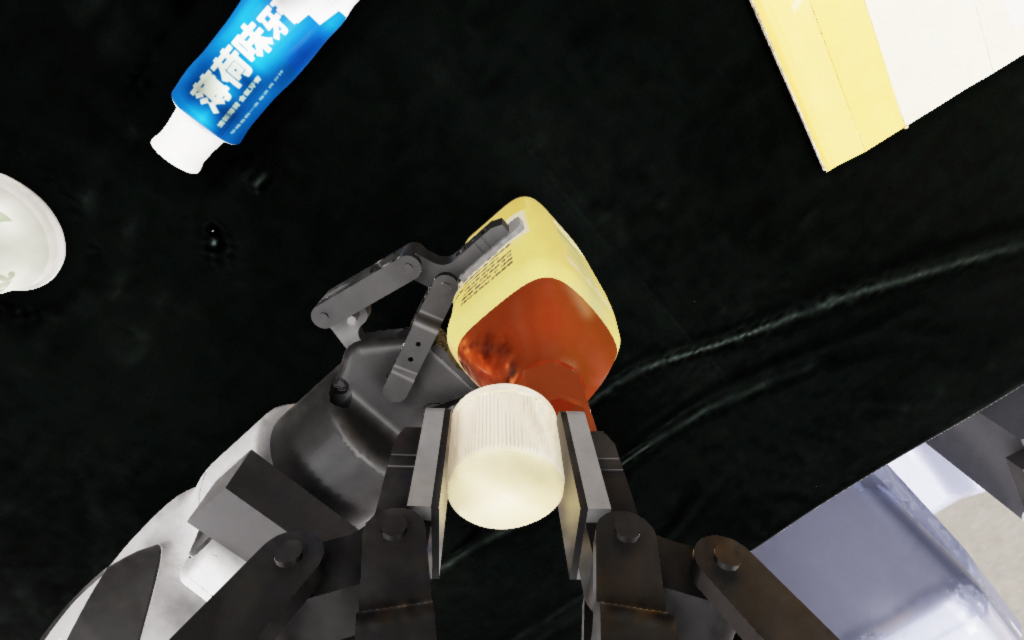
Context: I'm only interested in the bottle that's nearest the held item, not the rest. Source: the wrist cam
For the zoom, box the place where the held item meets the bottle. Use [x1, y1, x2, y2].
[300, 300, 640, 640]
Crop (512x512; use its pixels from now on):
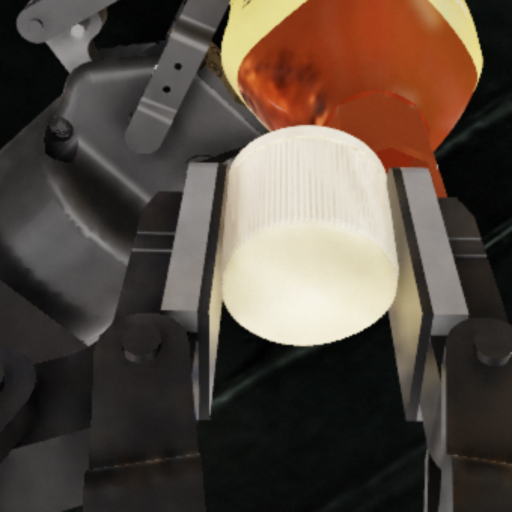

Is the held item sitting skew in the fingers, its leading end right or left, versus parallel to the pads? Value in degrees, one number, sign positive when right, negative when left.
0.2

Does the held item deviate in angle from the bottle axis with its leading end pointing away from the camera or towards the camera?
Towards

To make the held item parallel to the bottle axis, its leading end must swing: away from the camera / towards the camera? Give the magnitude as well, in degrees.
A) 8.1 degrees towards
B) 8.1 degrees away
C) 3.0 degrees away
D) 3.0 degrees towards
B

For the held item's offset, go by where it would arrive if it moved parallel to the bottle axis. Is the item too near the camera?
Yes
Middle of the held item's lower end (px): (307, 186)
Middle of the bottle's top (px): (385, 195)
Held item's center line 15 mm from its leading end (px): (309, 244)
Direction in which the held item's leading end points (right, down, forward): [-0.03, -0.51, 0.86]
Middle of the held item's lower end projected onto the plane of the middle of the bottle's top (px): (307, 175)
